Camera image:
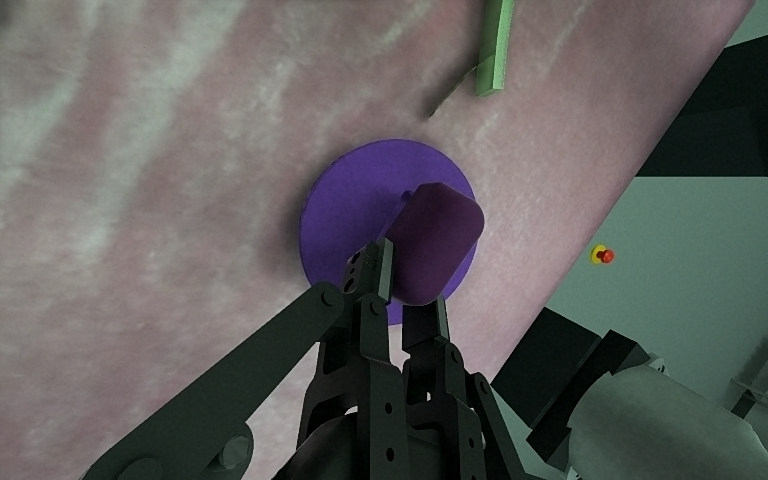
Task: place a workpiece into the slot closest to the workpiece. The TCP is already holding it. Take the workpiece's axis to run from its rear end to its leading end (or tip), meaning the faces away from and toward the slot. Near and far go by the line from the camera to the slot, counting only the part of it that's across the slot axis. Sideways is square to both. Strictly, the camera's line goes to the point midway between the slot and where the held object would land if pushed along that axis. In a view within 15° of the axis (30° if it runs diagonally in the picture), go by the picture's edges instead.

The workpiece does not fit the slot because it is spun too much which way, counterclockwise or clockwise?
clockwise
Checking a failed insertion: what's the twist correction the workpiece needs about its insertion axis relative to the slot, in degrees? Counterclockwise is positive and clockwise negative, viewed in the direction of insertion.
8°
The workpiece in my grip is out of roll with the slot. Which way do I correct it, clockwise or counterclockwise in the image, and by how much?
Counterclockwise, by 8°.
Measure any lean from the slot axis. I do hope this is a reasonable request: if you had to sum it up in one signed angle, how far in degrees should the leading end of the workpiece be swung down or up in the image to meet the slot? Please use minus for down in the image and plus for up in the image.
+5°
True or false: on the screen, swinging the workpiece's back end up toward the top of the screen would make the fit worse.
True
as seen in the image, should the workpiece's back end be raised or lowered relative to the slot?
it should be lowered.
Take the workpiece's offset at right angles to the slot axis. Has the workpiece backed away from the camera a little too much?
No
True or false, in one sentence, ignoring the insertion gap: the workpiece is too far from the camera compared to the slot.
False, it is not too far from the camera.
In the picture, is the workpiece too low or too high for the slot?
It's too high in the picture.
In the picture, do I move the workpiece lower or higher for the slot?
Move it lower in the picture.
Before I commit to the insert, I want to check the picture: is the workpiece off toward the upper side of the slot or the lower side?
It's off toward the upper side in the picture.
